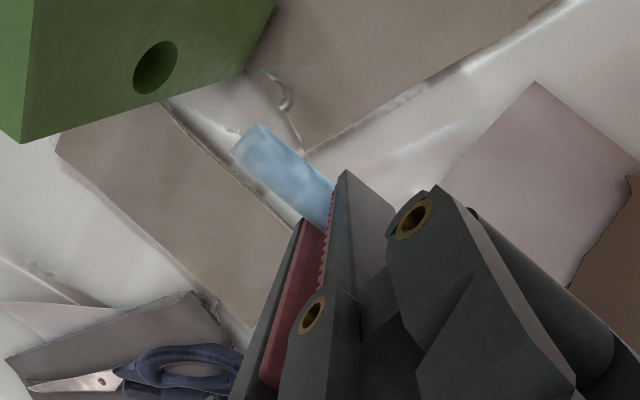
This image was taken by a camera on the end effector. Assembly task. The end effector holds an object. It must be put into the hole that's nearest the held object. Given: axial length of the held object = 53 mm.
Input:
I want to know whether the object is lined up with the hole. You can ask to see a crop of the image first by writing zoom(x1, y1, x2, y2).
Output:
zoom(110, 0, 410, 300)
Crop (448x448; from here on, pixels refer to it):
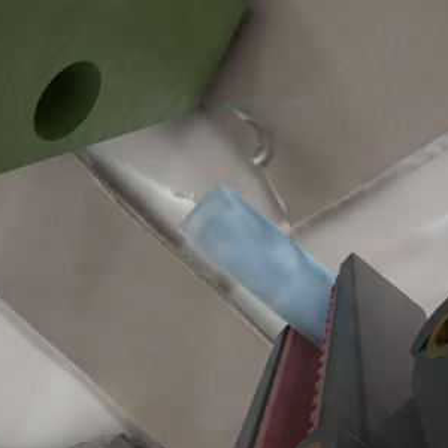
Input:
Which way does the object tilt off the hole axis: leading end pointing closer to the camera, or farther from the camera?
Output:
closer
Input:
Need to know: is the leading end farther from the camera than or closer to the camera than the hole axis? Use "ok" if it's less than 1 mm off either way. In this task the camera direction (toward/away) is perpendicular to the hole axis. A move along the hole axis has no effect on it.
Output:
closer
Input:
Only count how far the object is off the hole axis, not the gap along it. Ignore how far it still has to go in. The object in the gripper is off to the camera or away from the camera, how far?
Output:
To the camera, 6.2 mm.
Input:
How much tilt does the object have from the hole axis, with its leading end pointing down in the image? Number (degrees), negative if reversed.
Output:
-1
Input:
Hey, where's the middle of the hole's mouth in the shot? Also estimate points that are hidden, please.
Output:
(68, 102)
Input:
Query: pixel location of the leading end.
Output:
(196, 205)
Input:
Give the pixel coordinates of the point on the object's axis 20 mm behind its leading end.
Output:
(265, 262)
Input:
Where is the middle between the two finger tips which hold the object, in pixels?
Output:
(349, 330)
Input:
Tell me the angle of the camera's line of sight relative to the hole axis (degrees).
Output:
62
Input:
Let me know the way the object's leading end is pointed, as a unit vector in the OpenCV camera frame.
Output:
[-0.76, -0.63, -0.15]
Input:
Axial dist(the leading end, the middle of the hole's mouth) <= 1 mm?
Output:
no
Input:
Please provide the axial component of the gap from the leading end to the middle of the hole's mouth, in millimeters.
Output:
39.8
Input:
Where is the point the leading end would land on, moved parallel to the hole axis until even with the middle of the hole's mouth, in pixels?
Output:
(55, 94)
